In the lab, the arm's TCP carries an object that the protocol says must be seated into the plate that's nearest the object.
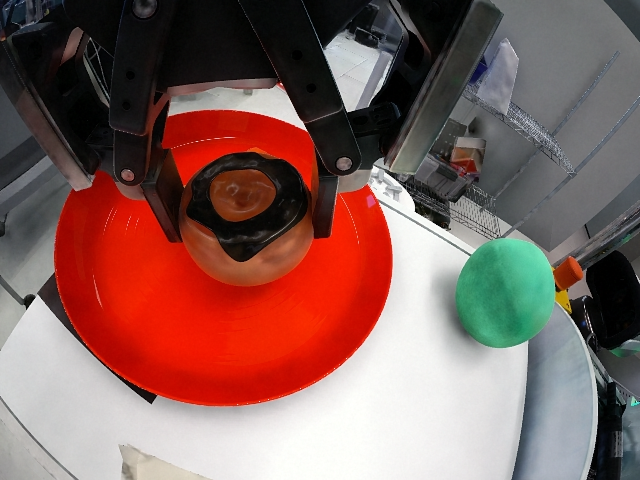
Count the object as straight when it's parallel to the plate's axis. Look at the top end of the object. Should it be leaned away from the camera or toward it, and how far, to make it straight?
Toward the camera, 3.0 degrees
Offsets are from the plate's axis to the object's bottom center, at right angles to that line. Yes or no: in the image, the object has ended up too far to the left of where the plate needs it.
No
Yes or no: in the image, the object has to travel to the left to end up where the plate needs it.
Yes
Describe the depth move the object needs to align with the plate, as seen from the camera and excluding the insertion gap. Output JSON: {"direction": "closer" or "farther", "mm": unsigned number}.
{"direction": "farther", "mm": 14.4}
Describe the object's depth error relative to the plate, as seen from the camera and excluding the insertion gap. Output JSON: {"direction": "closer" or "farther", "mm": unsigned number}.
{"direction": "closer", "mm": 14.4}
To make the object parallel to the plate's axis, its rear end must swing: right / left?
right
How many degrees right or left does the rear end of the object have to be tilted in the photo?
12.3° right.
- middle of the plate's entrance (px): (226, 211)
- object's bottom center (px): (248, 229)
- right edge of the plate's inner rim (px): (387, 228)
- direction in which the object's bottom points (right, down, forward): [-0.07, 0.59, 0.80]
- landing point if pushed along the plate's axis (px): (247, 237)
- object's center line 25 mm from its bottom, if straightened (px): (254, 193)
